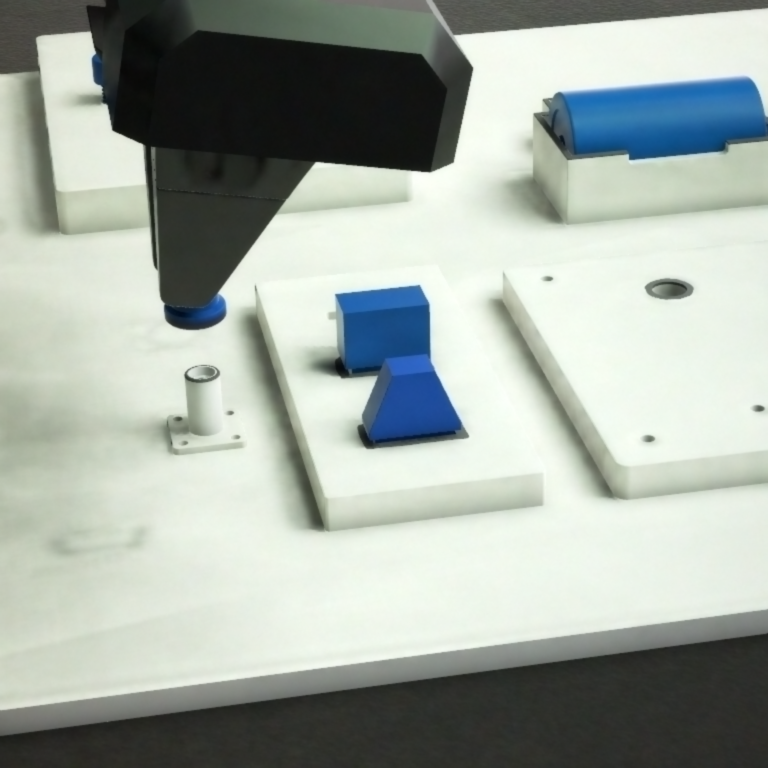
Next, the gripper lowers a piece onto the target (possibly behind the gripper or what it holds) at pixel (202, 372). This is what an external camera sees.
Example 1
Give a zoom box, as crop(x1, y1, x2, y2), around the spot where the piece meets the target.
crop(150, 270, 270, 390)
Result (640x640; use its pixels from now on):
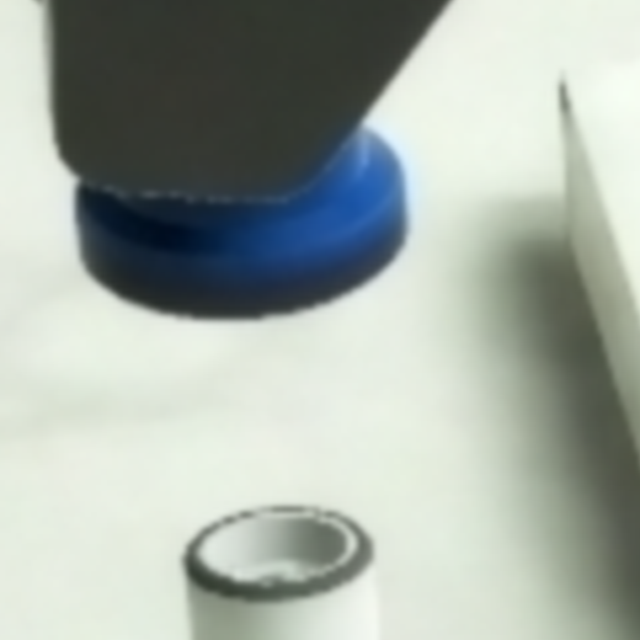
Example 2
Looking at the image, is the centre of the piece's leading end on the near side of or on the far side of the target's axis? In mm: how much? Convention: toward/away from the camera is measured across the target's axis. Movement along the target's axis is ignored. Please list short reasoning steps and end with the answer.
Bottom at (244, 245), target at (277, 546)
Gap along the axis ≈ 15.0 mm
Pushed straight on, it lands at (268, 553)
Its miss has a component of 6.6 px to the near side
Scale that way ≈ 10.21 px/mm
Offset = 6.6 / 10.21 = 0.6 mm
Answer: 0.6 mm to the near side
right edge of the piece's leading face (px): (410, 232)
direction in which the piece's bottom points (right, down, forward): [0.03, 0.86, 0.51]
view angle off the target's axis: 63°
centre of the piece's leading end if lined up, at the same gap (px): (254, 238)
